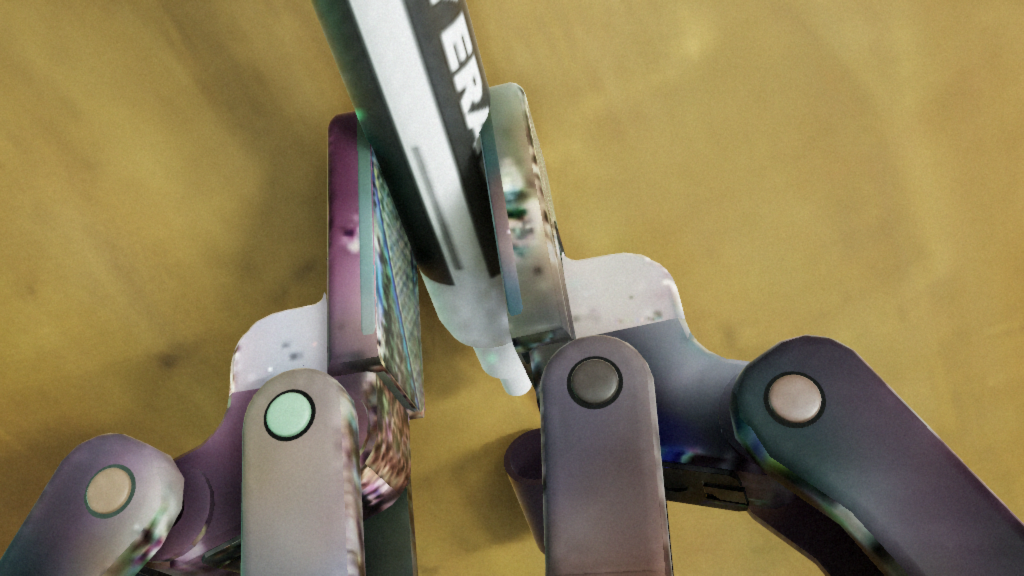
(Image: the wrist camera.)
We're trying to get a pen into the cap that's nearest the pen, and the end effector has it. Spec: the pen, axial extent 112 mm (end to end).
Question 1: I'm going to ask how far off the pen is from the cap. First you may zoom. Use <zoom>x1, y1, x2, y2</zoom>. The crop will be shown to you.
<zoom>370, 196, 750, 576</zoom>
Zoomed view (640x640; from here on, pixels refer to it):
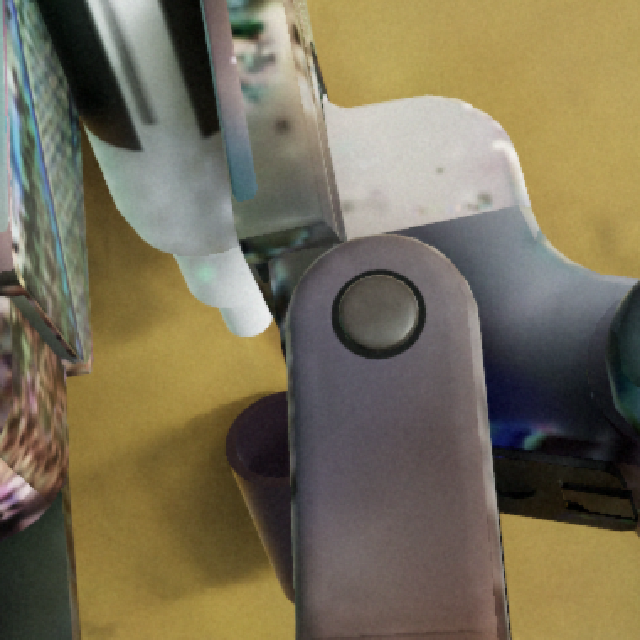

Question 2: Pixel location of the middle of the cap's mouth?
x=285, y=437

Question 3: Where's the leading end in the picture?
x=249, y=317

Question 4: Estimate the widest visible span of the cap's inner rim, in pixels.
101 px

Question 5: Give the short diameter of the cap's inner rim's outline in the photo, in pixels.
75 px

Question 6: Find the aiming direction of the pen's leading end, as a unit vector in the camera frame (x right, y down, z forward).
[0.20, 0.67, 0.72]

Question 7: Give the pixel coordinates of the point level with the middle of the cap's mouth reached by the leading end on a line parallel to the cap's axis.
x=295, y=458

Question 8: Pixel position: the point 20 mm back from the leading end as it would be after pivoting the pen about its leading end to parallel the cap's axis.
x=202, y=173

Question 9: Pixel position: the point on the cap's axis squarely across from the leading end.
x=239, y=296

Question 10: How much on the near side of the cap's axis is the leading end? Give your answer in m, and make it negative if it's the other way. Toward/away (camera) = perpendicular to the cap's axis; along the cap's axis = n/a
0.004

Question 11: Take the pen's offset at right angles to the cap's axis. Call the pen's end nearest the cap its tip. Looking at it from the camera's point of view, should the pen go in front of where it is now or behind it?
behind

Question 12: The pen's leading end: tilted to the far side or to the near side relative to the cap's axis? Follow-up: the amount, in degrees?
far side, 9 degrees

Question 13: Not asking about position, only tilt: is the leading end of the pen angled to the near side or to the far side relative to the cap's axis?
far side
